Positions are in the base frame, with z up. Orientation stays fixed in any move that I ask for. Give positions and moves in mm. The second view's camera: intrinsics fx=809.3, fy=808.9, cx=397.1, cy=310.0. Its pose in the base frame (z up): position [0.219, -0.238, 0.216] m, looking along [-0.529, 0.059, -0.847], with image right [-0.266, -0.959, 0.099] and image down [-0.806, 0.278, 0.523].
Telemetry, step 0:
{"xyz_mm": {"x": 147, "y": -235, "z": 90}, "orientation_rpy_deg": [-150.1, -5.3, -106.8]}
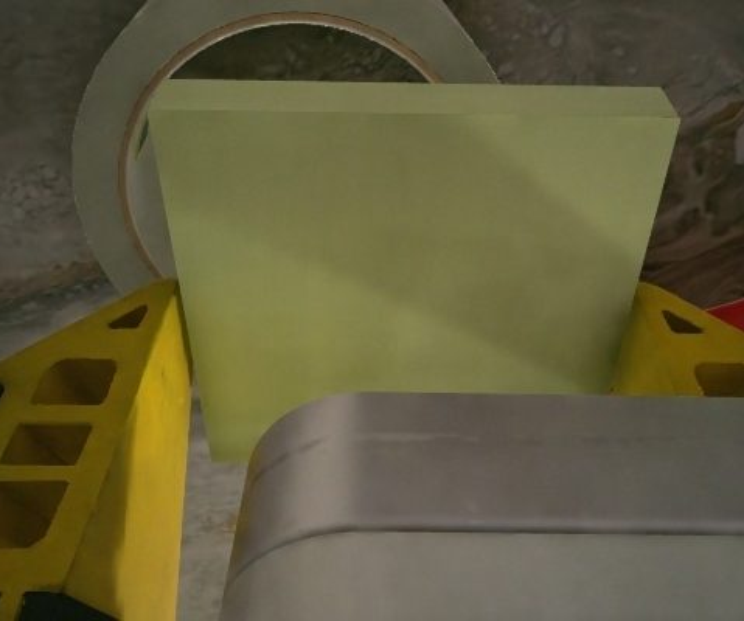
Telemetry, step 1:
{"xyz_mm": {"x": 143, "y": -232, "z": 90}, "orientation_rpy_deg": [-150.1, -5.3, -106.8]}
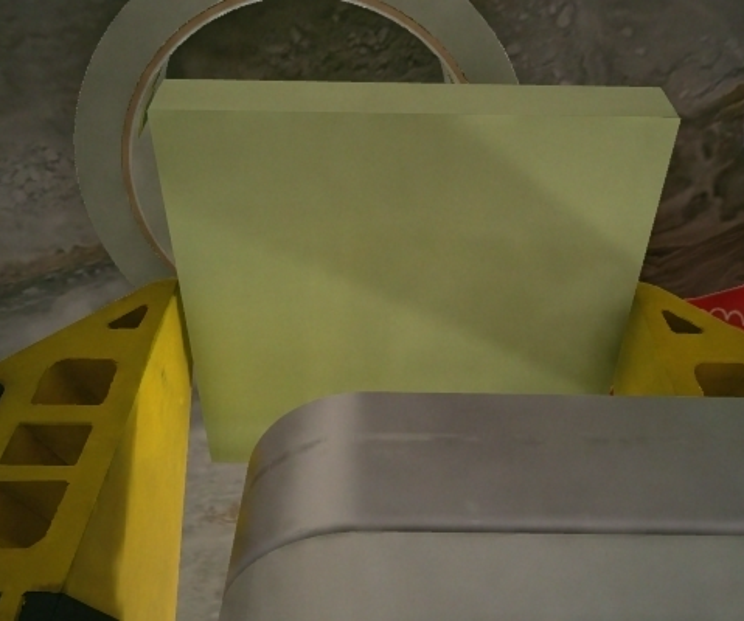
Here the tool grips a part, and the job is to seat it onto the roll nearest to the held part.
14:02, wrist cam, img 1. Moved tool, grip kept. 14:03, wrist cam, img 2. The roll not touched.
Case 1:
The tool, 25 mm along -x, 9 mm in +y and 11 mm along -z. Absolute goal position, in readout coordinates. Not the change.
{"x": 118, "y": -223, "z": 79}
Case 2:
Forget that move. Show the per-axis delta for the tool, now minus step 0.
{"x": -4, "y": 3, "z": 0}
